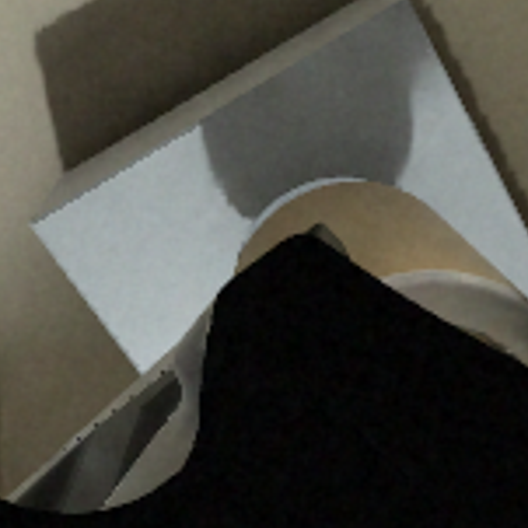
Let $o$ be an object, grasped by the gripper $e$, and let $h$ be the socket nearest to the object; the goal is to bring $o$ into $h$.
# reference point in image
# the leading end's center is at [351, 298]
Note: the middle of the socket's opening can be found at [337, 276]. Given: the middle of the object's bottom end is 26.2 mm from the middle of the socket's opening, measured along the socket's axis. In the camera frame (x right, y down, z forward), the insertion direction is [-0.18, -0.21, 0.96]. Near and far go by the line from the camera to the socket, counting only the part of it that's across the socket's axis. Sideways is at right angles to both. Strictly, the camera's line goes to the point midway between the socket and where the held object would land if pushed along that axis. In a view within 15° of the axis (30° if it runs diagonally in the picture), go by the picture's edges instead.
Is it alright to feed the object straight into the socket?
Not yet. Shift the object 0.0072 m away from the viewer. Then slide it straight in.
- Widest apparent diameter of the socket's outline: 205 px
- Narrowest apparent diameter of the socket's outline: 188 px
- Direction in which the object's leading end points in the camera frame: [-0.15, -0.21, 0.97]
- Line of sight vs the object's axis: 26°
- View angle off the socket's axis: 24°
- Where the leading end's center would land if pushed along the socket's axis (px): [322, 246]
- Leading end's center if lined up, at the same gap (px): [368, 334]
